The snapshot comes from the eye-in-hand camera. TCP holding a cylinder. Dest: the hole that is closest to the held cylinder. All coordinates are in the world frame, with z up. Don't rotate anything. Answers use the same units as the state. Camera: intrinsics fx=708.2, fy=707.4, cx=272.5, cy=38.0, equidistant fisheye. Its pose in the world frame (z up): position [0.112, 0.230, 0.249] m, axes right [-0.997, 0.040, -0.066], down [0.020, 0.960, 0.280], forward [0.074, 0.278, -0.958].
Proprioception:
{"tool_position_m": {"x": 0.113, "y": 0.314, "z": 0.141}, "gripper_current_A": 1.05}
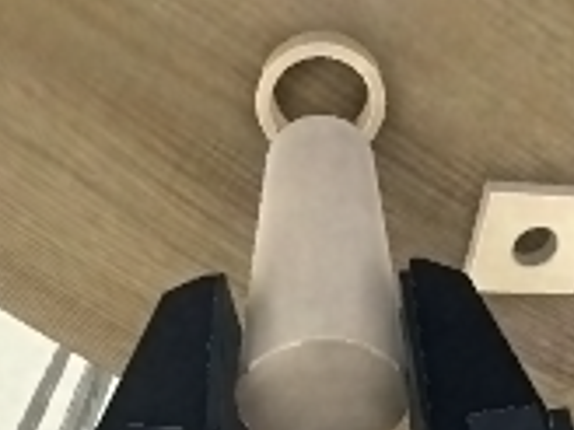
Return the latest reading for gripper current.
1.05 A
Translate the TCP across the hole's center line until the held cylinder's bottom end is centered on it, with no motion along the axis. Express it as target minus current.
{"x": 0.000, "y": -0.004, "z": 0.000}
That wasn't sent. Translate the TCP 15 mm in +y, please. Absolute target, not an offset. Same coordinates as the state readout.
{"x": 0.113, "y": 0.329, "z": 0.141}
